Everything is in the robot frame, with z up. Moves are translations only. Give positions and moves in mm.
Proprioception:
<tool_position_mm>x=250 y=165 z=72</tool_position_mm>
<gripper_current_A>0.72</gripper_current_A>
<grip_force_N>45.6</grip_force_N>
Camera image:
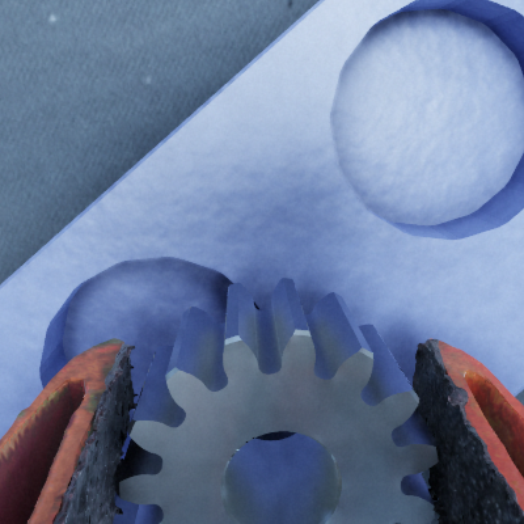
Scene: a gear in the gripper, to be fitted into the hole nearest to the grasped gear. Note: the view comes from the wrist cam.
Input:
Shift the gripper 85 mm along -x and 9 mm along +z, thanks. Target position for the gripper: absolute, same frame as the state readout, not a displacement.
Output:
x=165 y=165 z=81
